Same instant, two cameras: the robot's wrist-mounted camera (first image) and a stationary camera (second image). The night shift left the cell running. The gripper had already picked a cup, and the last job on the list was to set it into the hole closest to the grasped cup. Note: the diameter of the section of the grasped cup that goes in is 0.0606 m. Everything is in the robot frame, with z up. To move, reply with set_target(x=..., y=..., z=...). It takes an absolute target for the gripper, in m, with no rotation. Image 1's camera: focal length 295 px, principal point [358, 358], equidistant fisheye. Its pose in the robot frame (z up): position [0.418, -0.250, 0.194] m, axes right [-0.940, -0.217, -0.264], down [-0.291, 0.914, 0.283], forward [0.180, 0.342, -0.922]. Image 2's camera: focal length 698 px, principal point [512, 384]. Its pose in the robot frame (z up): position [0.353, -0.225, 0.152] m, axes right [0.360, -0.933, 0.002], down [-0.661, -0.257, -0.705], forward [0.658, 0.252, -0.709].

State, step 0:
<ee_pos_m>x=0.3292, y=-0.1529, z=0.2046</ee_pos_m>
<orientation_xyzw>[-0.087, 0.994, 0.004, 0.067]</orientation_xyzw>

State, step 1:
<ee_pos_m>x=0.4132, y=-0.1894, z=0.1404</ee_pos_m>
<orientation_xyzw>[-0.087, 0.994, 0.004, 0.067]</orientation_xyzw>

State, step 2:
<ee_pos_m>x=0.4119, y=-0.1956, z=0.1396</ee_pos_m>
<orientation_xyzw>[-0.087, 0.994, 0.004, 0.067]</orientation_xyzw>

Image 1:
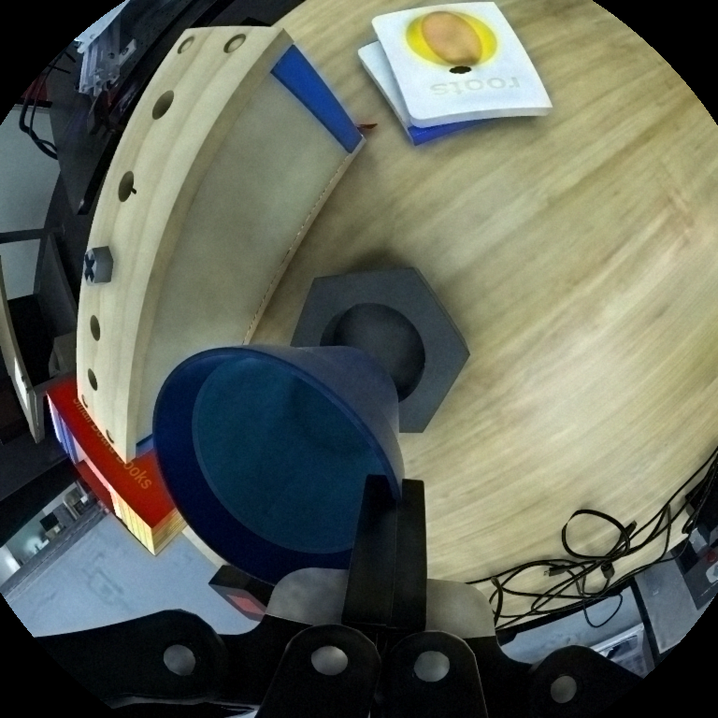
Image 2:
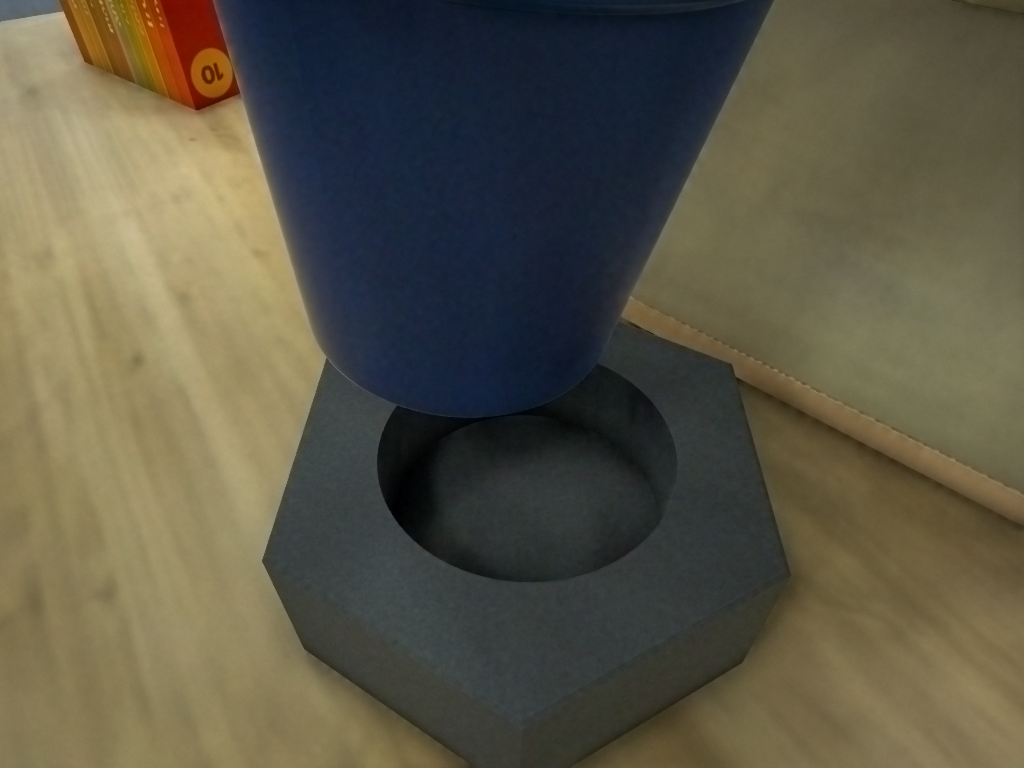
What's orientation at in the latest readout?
[-0.087, 0.994, 0.004, 0.067]

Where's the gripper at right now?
x=0.4119, y=-0.1956, z=0.1396

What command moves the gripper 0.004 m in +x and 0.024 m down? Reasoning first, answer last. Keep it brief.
Now at x=0.4119, y=-0.1956, z=0.1396
Move by x=0.0040, y=0.0000, z=-0.0240
x: 0.4119 + 0.0040 = 0.4159
y: -0.1956 + 0.0000 = -0.1956
z: 0.1396 - 0.0240 = 0.1156
Final answer: set_target(x=0.4159, y=-0.1956, z=0.1156)

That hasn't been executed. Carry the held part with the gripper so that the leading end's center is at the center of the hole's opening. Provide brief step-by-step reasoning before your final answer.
Now at x=0.4119, y=-0.1956, z=0.1396
Move by x=-0.0031, y=-0.0148, z=-0.0313
x: 0.4119 - 0.0031 = 0.4088
y: -0.1956 - 0.0148 = -0.2104
z: 0.1396 - 0.0313 = 0.1083
Final answer: set_target(x=0.4088, y=-0.2104, z=0.1083)
